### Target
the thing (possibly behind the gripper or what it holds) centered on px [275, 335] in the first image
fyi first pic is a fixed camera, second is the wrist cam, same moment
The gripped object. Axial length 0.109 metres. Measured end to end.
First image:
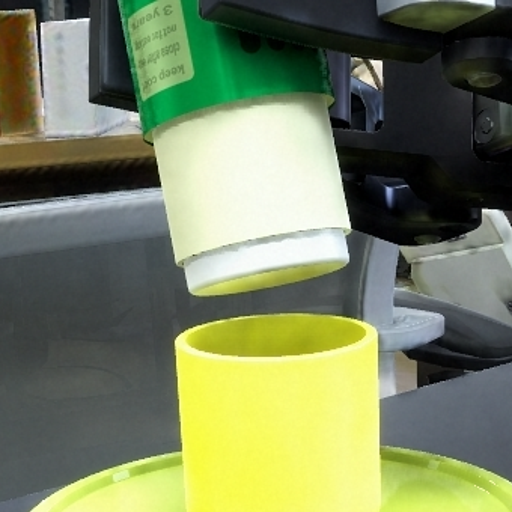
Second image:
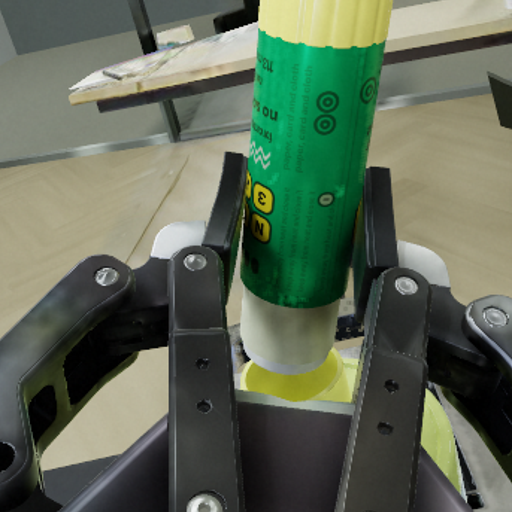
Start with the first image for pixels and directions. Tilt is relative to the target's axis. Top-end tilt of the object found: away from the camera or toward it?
The top end is tilted 16.6° away from the camera.
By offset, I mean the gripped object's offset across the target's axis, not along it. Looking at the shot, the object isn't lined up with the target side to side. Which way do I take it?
Right
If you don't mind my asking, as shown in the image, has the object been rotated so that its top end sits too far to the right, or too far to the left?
Its top end sits 8.3° too far to the left.
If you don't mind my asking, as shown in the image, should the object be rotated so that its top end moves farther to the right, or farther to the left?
Its top end should move 8.3° farther to the right.
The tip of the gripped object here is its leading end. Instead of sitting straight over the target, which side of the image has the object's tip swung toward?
Right
